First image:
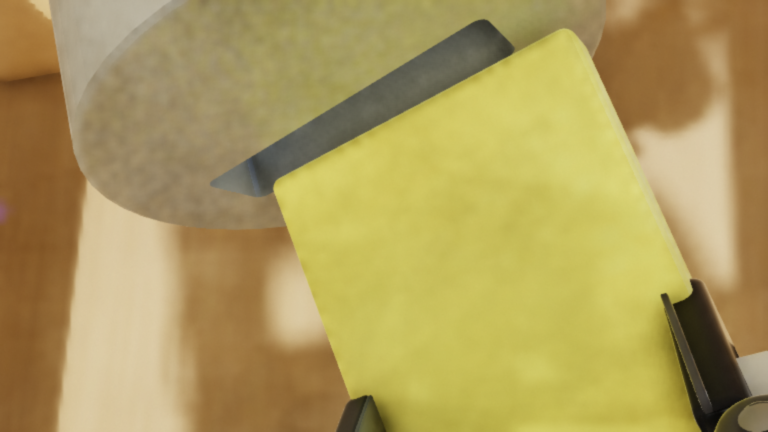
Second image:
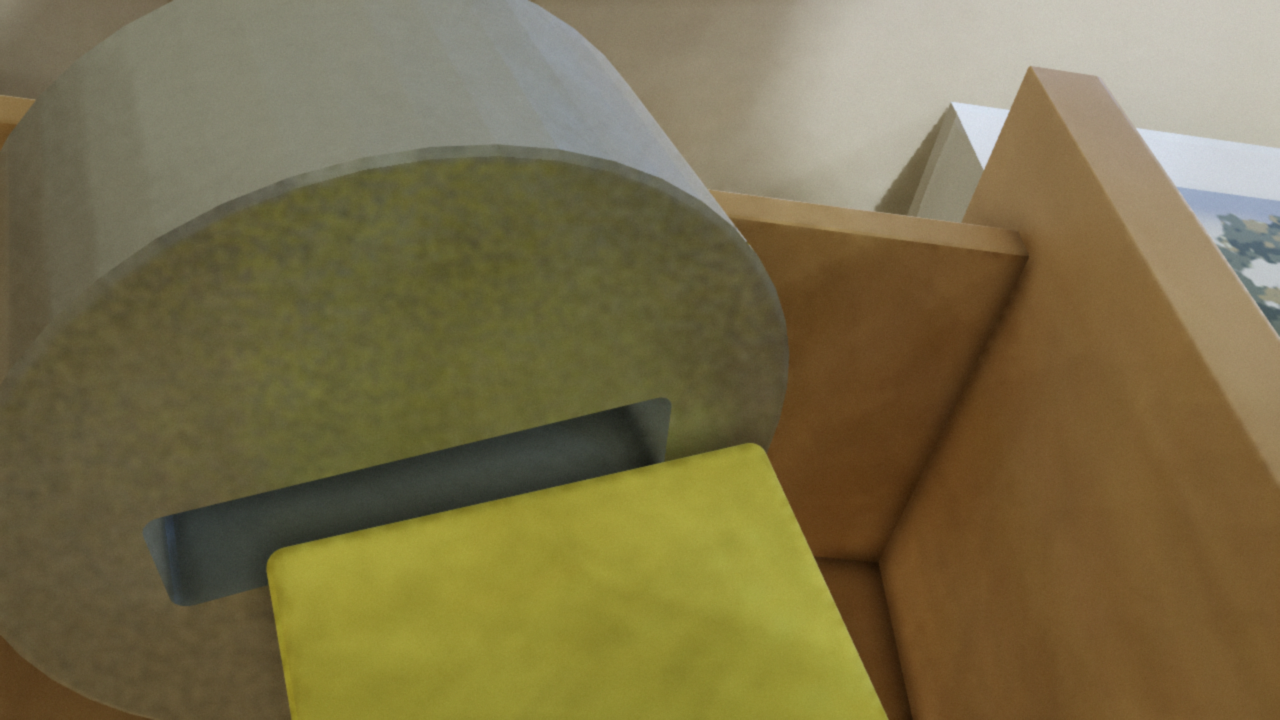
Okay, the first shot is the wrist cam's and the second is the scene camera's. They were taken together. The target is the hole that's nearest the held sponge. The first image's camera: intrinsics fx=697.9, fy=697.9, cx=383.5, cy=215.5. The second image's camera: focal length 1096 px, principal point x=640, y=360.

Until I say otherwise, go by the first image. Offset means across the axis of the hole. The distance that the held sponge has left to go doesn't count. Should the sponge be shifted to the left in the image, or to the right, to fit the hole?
It should be shifted to the left.

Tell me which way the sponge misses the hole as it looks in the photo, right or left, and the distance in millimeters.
Right, 13.4 millimeters

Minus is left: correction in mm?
-13.4 mm

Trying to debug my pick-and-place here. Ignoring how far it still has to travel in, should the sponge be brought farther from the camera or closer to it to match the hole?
Farther

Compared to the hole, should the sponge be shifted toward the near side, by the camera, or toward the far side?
Toward the far side, 0.7 mm.

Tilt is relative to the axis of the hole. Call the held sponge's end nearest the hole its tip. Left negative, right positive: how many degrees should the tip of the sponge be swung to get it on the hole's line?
3°

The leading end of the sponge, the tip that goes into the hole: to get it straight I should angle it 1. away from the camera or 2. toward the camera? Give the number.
1

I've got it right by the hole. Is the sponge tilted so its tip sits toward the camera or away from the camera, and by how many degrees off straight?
Tip toward the camera, 12°

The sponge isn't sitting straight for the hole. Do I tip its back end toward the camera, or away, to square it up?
Toward
